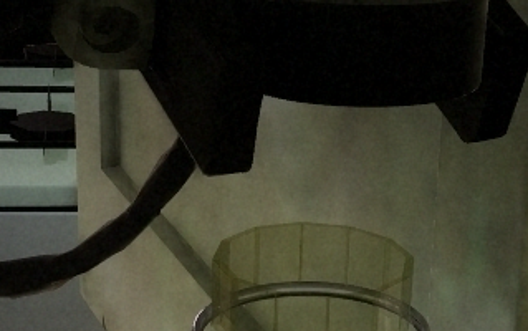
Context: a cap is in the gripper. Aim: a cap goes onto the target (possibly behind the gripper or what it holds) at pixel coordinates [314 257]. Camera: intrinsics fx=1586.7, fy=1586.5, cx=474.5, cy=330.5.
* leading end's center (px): (359, 80)
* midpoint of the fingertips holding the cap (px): (384, 113)
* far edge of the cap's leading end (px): (358, 55)
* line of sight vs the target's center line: 68°
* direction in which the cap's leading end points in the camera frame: [-0.05, 0.93, 0.36]
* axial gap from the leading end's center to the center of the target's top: 30 mm
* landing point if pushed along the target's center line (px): (352, 258)
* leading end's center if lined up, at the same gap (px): (319, 79)
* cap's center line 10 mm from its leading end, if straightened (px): (361, 18)
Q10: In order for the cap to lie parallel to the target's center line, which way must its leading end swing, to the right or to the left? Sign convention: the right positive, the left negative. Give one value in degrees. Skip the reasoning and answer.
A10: -1
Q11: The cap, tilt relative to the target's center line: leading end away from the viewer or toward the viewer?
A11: toward
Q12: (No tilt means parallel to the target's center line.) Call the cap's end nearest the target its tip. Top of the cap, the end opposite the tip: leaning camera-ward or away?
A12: Away
